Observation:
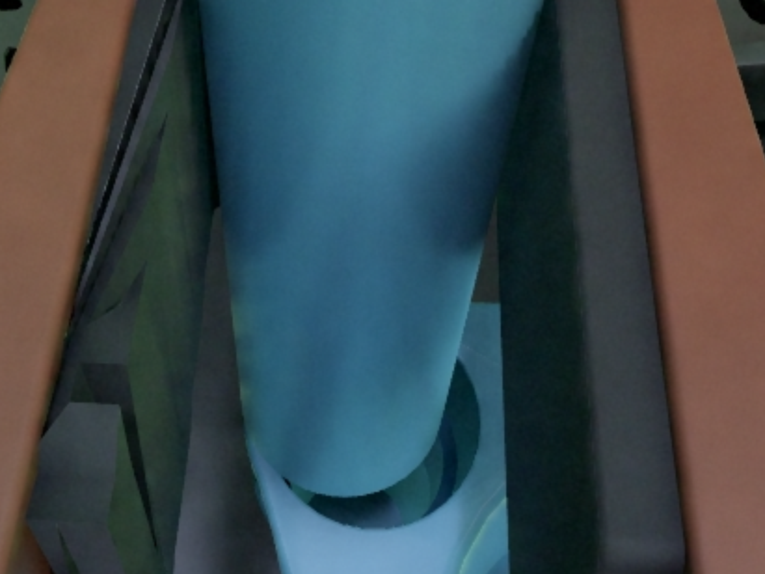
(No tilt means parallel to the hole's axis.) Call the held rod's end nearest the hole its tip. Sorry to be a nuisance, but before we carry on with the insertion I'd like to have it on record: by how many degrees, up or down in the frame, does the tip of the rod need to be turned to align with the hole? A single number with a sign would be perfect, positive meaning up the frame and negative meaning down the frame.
+12.1°
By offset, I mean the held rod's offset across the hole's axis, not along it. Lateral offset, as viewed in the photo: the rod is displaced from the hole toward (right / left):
Left
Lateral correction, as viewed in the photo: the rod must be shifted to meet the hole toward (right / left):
Right
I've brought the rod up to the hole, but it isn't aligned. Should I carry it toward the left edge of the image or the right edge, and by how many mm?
The right edge, 2.8 mm
